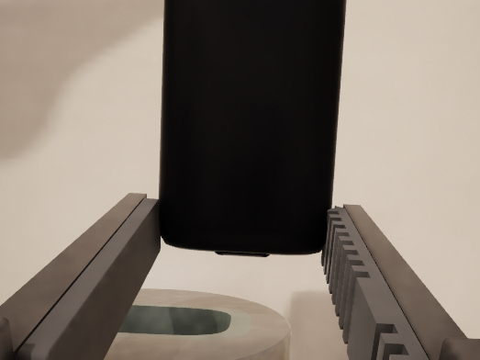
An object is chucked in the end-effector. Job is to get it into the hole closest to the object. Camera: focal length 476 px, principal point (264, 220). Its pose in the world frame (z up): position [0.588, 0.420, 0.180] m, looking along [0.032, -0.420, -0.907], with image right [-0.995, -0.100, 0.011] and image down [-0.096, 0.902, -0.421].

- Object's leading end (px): (243, 251)
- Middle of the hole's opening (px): (140, 317)
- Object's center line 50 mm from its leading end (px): (255, 8)
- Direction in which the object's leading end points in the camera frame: [-0.05, 0.99, 0.12]
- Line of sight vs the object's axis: 80°
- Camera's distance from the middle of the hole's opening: 10.8 cm
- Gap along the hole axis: 15.6 mm
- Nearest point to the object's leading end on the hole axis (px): (143, 246)
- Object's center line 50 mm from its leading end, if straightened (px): (254, 14)
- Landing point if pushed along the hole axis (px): (240, 322)

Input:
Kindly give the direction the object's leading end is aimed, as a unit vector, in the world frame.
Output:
[-0.04, 0.85, -0.52]

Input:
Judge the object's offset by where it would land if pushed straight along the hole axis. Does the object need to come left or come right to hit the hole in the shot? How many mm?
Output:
Left, 21.3 mm

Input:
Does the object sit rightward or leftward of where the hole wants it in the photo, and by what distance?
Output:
Rightward, 21.3 mm

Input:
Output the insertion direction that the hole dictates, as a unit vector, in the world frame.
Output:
[-0.04, 0.88, -0.47]

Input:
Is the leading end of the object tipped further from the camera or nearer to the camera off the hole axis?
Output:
Further

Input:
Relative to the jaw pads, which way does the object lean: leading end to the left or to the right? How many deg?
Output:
0°

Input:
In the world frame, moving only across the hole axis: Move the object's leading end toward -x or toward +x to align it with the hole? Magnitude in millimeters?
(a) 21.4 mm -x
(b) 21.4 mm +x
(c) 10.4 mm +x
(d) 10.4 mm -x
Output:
b

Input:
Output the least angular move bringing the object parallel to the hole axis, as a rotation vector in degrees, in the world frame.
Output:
[4, 0, 0]
